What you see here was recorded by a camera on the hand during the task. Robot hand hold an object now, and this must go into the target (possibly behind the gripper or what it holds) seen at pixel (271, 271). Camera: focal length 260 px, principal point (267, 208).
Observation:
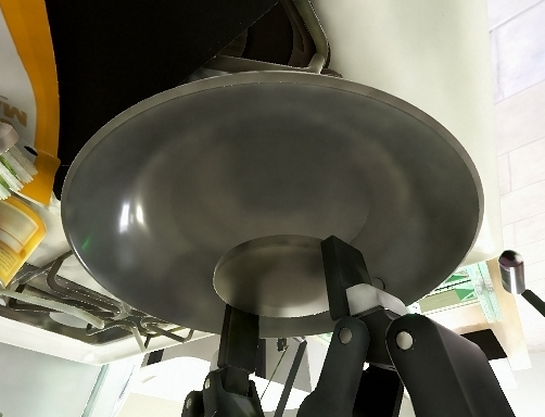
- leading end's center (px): (284, 277)
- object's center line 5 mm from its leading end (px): (284, 285)
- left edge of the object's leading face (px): (215, 278)
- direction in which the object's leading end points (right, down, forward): [0.01, -0.70, 0.71]
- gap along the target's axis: 2.6 mm
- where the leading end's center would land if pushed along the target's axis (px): (284, 273)
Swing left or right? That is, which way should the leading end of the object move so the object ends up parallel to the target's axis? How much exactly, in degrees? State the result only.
0°
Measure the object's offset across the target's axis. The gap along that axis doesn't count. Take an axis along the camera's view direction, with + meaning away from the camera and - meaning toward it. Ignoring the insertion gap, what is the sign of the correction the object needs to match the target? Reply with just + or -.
-
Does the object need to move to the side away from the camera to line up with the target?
No
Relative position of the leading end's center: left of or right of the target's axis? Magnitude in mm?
right, 7.0 mm
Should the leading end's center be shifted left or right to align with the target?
left
